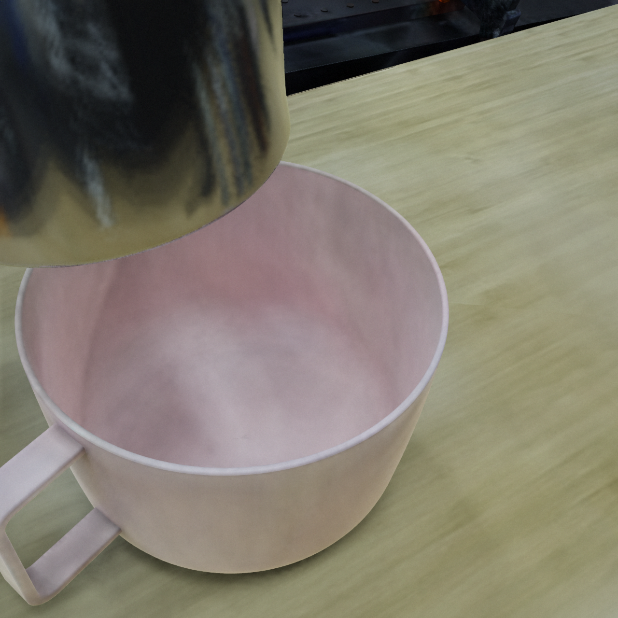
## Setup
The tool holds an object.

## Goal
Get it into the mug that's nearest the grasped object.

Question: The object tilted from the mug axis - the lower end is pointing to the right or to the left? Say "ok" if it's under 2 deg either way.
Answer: right
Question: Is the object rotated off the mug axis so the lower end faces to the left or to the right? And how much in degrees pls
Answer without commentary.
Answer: right, 7 deg
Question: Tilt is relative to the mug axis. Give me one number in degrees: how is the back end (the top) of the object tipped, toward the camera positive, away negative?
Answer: -5°
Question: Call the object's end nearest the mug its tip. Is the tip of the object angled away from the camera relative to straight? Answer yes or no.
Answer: no
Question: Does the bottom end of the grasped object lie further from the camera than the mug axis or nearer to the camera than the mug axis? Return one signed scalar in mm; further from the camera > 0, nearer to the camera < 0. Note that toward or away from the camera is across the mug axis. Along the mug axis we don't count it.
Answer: -19.9
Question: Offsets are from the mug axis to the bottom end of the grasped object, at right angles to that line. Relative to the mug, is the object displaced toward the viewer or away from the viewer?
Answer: Toward the viewer
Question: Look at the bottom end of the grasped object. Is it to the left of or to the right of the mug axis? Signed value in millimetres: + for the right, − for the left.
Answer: -27.2
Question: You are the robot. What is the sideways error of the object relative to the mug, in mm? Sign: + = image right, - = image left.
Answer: -27.2 mm
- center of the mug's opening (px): [236, 285]
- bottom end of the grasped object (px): [108, 152]
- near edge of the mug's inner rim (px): [266, 467]
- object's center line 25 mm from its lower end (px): [69, 32]
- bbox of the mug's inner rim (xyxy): [20, 161, 442, 467]
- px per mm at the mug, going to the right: 3.4
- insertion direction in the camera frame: [-0.05, 0.67, 0.74]
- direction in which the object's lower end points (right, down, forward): [0.09, 0.72, 0.69]
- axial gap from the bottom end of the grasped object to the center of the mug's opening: 63.3 mm
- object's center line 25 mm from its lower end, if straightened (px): [86, 36]
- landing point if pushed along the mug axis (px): [144, 347]
